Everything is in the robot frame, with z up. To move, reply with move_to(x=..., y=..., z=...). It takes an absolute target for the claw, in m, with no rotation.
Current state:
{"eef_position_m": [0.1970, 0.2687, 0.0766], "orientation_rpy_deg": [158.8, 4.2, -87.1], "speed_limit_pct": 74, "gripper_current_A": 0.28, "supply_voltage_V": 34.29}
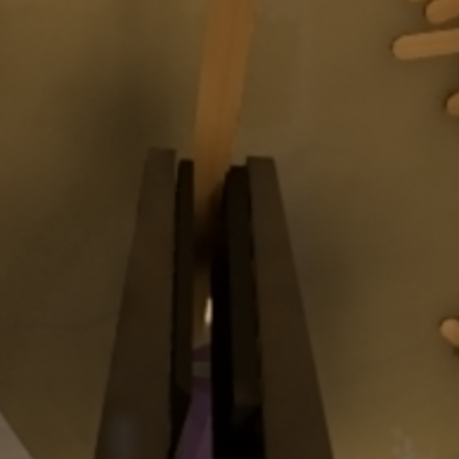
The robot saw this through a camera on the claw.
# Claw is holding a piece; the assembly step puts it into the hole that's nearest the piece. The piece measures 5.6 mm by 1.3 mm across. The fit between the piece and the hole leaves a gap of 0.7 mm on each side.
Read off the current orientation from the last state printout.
[158.8, 4.2, -87.1]
